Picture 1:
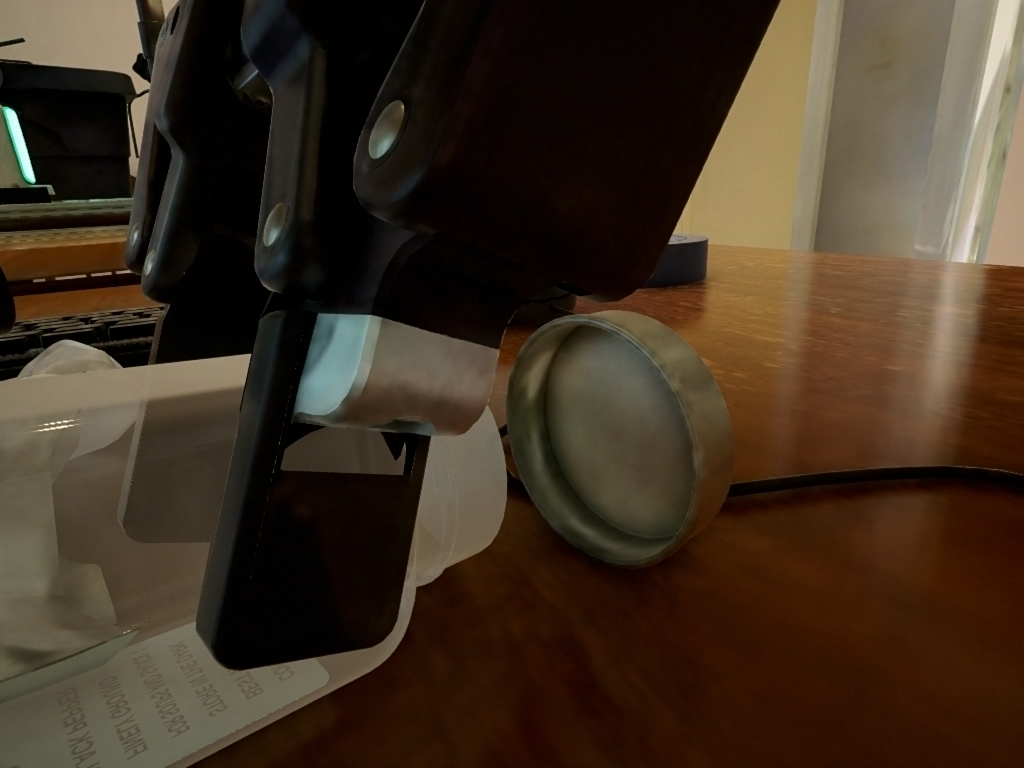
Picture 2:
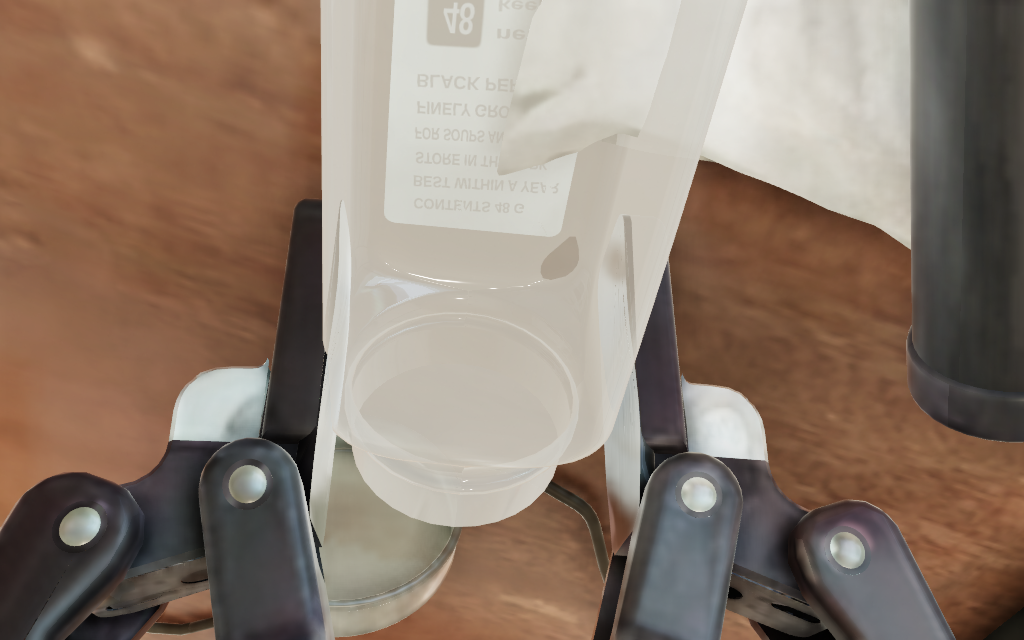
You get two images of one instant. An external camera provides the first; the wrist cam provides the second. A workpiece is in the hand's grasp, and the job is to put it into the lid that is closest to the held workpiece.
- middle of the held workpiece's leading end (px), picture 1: x=444, y=455
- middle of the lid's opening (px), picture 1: x=587, y=444
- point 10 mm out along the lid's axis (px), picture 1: x=545, y=461
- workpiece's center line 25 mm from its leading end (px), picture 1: x=309, y=493
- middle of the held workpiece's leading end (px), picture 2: x=456, y=440
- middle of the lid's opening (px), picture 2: x=342, y=500
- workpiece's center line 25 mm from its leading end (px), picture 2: x=471, y=338
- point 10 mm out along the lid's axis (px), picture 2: x=344, y=464
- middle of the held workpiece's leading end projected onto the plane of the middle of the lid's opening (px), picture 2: x=446, y=504
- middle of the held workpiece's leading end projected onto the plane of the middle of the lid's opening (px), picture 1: x=517, y=429
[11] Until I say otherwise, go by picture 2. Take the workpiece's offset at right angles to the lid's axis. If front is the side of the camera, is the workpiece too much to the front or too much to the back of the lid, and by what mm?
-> Too much to the back, 1.1 mm.
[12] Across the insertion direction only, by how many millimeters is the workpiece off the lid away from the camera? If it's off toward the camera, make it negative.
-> +1.1 mm
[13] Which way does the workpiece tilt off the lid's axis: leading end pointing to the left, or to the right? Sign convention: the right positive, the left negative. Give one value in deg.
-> 1
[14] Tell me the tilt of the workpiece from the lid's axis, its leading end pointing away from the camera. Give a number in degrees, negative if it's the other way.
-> 4
